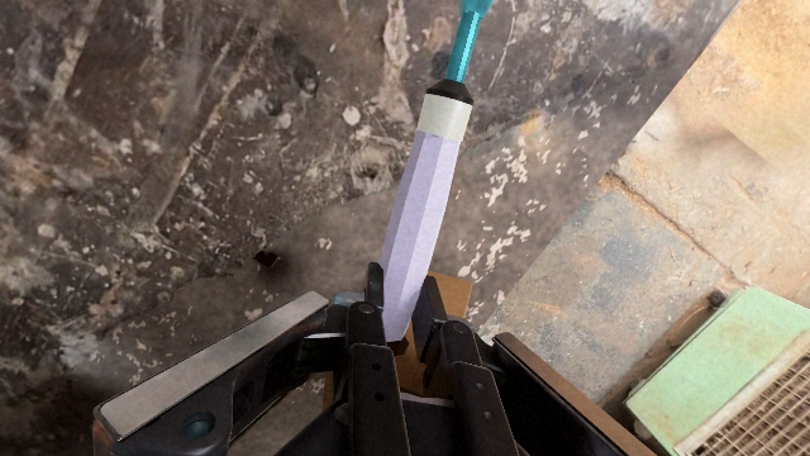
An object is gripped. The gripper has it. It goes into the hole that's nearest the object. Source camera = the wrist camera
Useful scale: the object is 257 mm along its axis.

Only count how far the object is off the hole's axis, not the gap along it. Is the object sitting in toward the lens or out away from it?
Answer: out
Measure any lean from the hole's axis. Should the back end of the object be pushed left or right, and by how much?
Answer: Left, 5°
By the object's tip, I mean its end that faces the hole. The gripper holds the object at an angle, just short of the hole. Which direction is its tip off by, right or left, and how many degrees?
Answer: Left, 5 degrees
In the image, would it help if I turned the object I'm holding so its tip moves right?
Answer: Yes
